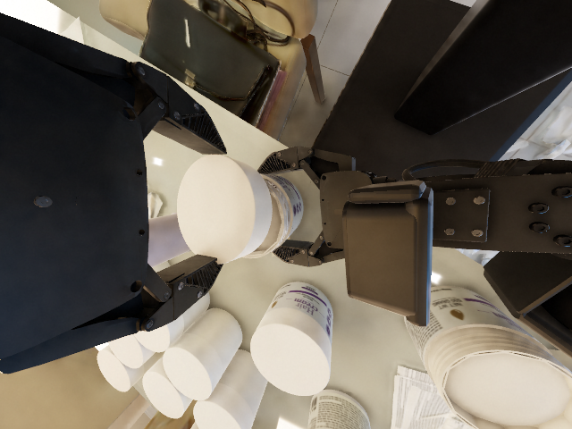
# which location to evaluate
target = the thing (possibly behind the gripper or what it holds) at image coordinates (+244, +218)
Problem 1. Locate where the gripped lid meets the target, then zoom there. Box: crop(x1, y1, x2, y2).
crop(130, 100, 320, 290)
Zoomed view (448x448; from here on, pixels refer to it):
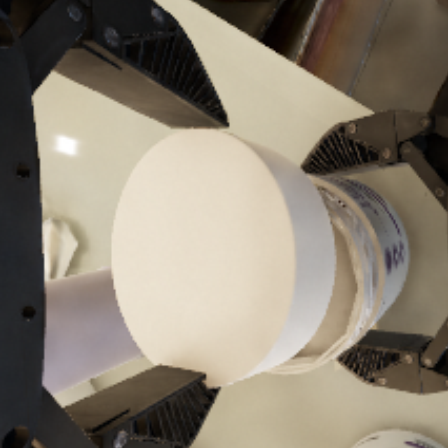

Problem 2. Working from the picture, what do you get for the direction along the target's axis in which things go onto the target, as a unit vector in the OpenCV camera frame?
[0.30, -0.19, 0.94]

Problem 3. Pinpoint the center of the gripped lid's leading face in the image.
x=238, y=258

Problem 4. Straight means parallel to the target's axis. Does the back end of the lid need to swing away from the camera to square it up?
No

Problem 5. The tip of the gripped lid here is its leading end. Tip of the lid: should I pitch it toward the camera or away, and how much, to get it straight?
Away, 6°

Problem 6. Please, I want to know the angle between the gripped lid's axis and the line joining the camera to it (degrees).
44°

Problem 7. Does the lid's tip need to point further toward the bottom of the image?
No

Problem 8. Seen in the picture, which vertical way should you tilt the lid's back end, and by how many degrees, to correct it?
Down, 10°

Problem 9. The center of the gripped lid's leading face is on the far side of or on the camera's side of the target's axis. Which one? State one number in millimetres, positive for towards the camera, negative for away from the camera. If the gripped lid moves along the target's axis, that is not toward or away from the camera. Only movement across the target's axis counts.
-4.6

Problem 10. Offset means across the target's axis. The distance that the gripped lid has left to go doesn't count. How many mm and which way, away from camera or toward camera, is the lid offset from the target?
4.6 mm away from the camera.

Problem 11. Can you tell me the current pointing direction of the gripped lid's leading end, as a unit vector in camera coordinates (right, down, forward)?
[0.43, -0.04, 0.90]

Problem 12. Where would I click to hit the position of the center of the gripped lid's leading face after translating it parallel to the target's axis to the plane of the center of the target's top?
x=251, y=255

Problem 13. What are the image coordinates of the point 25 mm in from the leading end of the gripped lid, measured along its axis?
x=192, y=259

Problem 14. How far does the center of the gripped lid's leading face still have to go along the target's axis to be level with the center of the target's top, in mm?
10.1 mm

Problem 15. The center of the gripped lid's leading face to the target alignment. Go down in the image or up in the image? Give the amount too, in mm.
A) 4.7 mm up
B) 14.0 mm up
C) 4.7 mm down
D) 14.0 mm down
D

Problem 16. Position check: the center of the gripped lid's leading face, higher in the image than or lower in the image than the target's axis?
higher

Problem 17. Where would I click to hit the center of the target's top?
x=269, y=280
